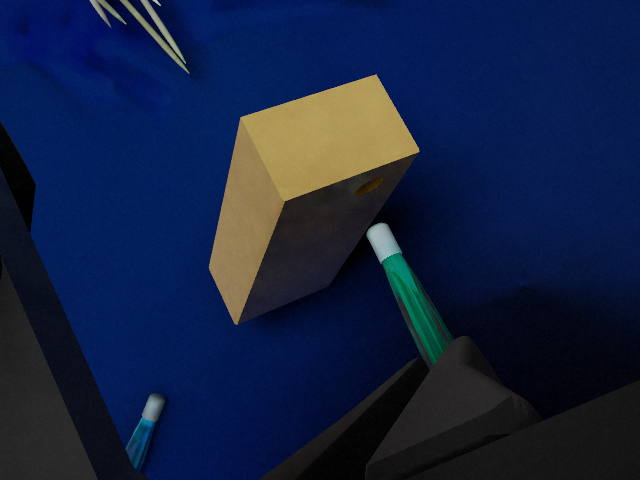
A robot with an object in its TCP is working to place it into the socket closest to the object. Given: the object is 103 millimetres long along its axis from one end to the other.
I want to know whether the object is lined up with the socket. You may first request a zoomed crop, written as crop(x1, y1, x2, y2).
crop(250, 140, 480, 370)
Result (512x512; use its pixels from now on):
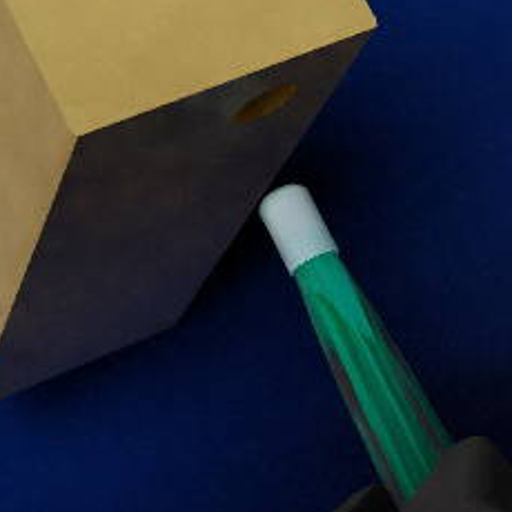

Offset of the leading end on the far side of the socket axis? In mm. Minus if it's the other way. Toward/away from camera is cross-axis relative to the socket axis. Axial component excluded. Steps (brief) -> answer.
Leading end at (278, 191), socket at (265, 103)
Gap along the axis ≈ 5.9 mm
Pushed straight in, it lands at (251, 142)
Its miss has a component of 27.3 px to the far side
Scale that way ≈ 2.85 px/mm
Offset = 27.3 / 2.85 = 9.6 mm
Answer: 9.6

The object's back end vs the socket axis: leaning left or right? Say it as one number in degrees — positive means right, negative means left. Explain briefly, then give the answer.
Leading end at (278, 191)
30 mm back along its center line: (416, 460)
If it were straight, that would be at (422, 458)
The difference has a component of 6.0 px left
At about 10.47 px/mm, that's 6.0 / 10.47 = 0.6 mm
Its back end leans asin(0.6 / 30) = 1° that way, so its leading end points right
Answer: -1

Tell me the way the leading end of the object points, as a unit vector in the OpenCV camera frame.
[-0.42, -0.86, 0.29]

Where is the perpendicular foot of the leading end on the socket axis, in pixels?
(293, 155)

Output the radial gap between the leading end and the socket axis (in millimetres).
10.0 mm
